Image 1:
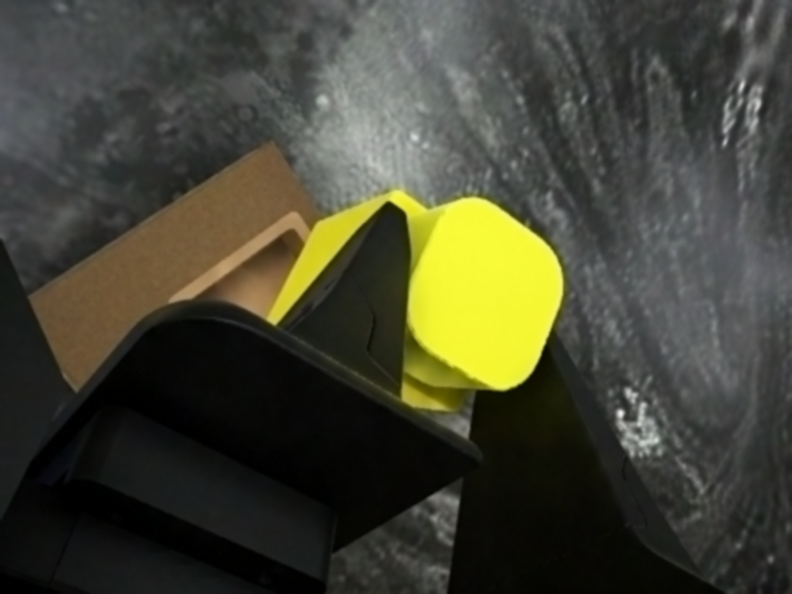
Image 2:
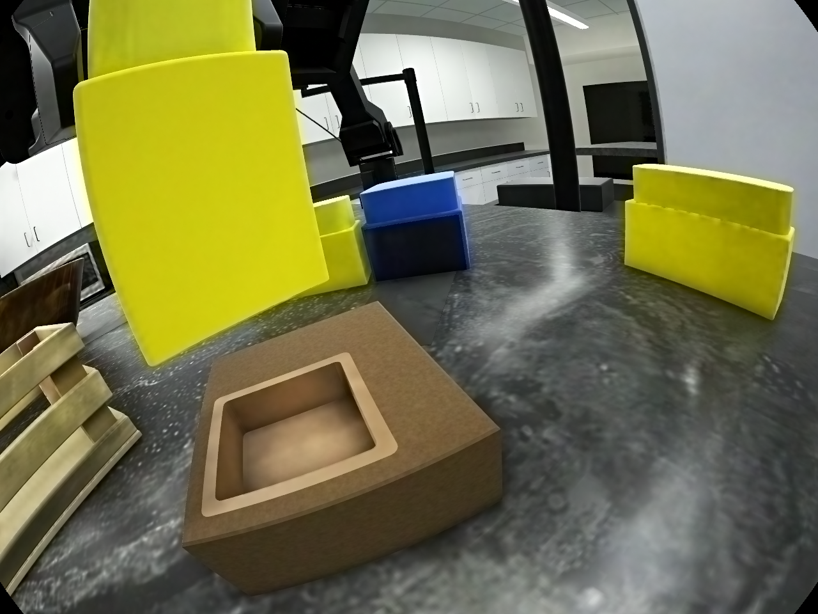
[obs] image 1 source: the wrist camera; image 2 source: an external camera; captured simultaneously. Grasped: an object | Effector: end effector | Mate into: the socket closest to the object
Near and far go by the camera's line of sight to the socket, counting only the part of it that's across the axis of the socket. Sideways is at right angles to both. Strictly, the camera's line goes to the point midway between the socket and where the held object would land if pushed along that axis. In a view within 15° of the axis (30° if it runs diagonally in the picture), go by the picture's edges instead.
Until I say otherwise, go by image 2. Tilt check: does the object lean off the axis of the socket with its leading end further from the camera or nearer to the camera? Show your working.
Leading end at [218, 299]
50 mm back along its center line: [165, 35]
If it were straight, that would be at [152, 43]
The difference has a component of 4.8 px nearer to the camera
At about 2.49 px/mm, that's 4.8 / 2.49 = 1.9 mm
Its tail end leans asin(1.9 / 50) = 2° that way, so its leading end points further from the camera
Answer: further
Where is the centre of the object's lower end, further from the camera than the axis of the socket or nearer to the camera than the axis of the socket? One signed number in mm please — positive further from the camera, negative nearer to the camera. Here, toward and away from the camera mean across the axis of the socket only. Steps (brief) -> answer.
Image 2: leading end at [218, 299], socket at [284, 422]
Image 1: leading end at [344, 312], socket at [279, 318]
Let g be the gap along the axis, d the offset away from image 2's camera, and s the offset to the right in image 2
s ≈ -1.4 mm
In image 2 it looks 25.0 mm out along the axis: 0.81 g + 0.59 d + 0.01 s = 25.0
In image 1 it looks 15.0 mm out along the axis: 0.35 g - 0.56 d - 0.75 s = 15.0
Solving: g = 33.7 mm, d = -3.9 mm
Answer: -3.9
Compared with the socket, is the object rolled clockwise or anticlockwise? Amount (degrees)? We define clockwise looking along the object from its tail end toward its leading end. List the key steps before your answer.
Across its leading end, its midline runs from [142, 336] to [289, 268]
Matched to the socket, that would run from [146, 323] to [298, 275]
So it's rolled about 25° anticlockwise
Answer: anticlockwise, 25 degrees
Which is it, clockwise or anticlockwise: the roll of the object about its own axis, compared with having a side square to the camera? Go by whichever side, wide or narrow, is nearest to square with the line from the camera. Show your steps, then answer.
Across its leading end, its midline runs from [142, 336] to [289, 268]
Square to the camera, that would run from [142, 331] to [295, 270]
So it's rolled about 11° anticlockwise
Answer: anticlockwise
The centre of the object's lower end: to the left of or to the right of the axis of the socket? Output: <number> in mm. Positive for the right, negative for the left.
-1.4
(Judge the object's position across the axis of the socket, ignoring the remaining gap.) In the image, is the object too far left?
Yes
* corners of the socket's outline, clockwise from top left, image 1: [184, 304], [292, 225], [362, 331], [265, 413]
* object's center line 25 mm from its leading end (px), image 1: [396, 305]
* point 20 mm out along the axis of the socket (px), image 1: [308, 320]
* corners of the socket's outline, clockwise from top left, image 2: [223, 402], [339, 360], [378, 446], [214, 502]
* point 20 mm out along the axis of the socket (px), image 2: [248, 351]
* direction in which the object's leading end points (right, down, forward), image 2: [0.14, 0.89, 0.43]
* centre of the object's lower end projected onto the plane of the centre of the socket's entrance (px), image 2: [284, 433]
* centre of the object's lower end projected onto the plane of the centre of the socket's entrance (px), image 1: [291, 311]
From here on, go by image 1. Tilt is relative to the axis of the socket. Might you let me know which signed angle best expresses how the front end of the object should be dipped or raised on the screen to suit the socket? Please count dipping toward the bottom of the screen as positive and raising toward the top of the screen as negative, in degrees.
-4°
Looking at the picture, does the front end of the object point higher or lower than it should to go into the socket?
lower
